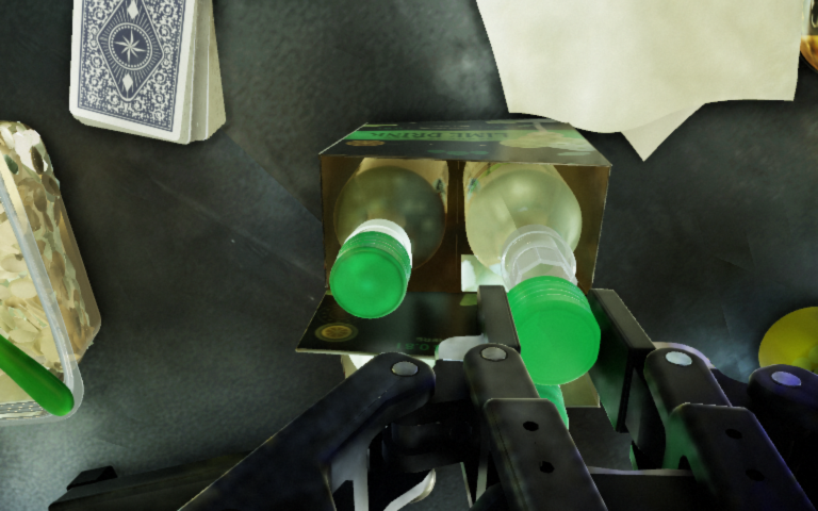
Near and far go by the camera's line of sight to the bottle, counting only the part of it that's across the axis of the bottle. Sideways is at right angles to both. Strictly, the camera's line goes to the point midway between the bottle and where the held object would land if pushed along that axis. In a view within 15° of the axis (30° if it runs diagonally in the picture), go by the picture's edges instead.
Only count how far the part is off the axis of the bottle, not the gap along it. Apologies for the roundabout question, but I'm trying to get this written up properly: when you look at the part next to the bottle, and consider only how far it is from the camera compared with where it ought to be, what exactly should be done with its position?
Move it farther from the camera
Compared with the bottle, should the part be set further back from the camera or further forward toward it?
Further back
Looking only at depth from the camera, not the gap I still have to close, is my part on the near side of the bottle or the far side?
It's on the near side.
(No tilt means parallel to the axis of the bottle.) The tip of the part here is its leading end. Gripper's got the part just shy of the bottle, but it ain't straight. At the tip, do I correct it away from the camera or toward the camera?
Away
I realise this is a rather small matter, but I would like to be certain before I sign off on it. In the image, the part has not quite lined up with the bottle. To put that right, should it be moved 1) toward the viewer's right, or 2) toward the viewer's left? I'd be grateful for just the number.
1
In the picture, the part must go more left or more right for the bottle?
More right
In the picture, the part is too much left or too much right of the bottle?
Too much left
